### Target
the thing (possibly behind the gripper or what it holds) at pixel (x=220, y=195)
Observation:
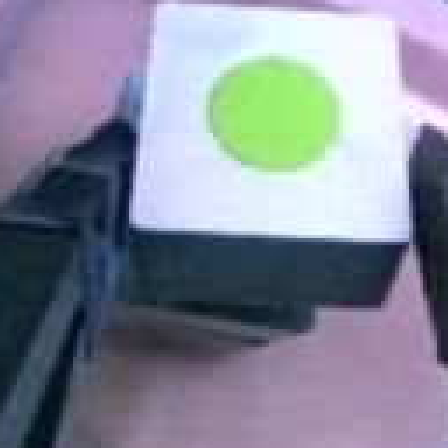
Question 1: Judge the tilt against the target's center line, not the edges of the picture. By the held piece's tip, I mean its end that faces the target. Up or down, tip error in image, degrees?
Down 18°

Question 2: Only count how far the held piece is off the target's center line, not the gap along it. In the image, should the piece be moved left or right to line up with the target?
Left

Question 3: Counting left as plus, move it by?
4.2 mm

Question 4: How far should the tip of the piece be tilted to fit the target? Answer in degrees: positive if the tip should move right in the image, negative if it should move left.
-9°

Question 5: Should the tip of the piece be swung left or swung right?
It should be swung left.

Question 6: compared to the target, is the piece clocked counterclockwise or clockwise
counterclockwise
